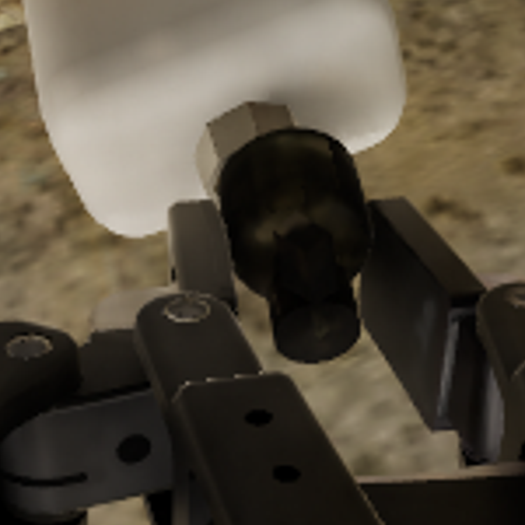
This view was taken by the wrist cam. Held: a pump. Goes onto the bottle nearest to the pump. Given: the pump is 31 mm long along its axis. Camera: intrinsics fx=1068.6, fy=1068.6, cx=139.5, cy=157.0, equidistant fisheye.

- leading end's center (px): (287, 185)
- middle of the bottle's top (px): (261, 179)
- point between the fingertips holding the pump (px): (290, 255)
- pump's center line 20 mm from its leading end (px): (307, 280)
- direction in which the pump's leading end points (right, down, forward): [-0.05, -0.69, 0.72]
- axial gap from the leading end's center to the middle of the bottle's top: 6 mm
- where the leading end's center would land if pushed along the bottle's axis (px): (277, 157)
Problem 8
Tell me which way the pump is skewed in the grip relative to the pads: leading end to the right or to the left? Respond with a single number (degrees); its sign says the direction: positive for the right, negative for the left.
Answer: 0
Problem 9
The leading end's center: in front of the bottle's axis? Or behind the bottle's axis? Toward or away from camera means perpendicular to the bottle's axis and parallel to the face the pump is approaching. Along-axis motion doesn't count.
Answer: in front
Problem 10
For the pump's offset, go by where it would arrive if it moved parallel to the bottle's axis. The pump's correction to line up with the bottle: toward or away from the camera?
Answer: Away
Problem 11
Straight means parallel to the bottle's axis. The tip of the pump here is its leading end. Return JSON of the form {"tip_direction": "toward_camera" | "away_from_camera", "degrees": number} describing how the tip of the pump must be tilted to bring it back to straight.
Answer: {"tip_direction": "toward_camera", "degrees": 5}
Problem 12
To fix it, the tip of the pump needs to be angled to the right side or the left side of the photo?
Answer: It needs to be angled to the left side.
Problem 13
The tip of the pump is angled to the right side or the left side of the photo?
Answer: It is angled to the right side.
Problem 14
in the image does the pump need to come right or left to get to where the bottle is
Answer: left
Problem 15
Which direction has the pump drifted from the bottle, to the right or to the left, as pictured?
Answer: It has drifted to the right.
